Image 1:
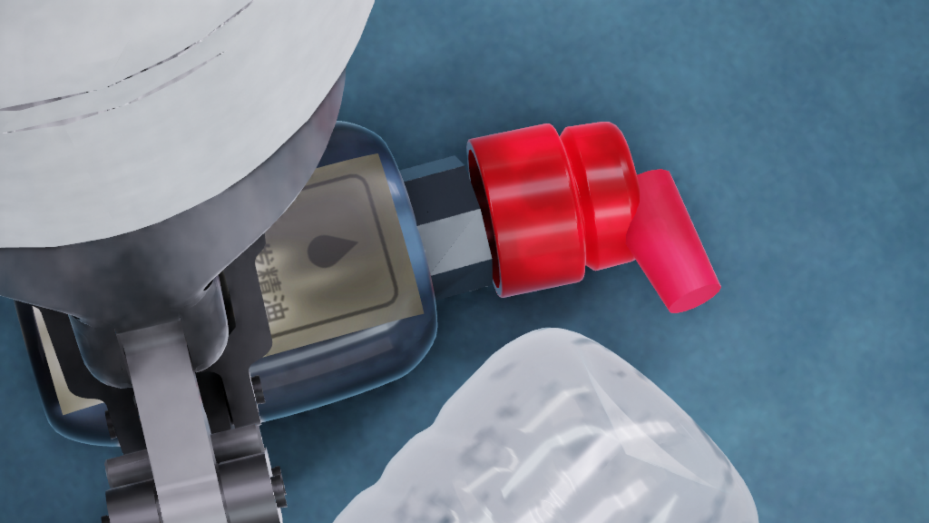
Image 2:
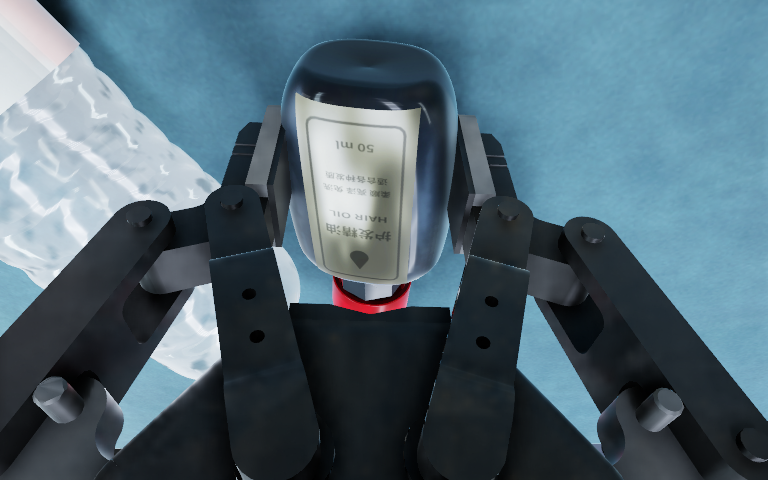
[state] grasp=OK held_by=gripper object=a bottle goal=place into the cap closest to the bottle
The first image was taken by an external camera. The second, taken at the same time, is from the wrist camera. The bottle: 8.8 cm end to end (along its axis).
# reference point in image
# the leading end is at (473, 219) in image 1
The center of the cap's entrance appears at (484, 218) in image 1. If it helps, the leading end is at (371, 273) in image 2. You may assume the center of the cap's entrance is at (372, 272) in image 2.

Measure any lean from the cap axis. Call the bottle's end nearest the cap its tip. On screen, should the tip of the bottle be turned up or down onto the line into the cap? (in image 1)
down

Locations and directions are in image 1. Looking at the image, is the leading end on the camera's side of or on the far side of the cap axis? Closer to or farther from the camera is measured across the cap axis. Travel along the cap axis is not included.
Camera's side

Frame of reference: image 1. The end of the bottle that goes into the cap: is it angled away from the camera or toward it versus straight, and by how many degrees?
Away from the camera, 3°
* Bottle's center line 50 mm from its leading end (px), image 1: (222, 288)
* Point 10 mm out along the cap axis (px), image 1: (433, 229)
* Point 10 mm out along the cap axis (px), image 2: (374, 256)
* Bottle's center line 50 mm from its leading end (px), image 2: (370, 176)
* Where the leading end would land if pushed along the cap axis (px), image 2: (371, 276)
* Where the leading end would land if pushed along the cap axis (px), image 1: (484, 217)

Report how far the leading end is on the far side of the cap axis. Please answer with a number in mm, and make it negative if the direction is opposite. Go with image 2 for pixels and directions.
-1.9

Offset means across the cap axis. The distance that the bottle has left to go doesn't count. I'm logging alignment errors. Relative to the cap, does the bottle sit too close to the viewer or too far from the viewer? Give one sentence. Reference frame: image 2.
It sits too close to the viewer.
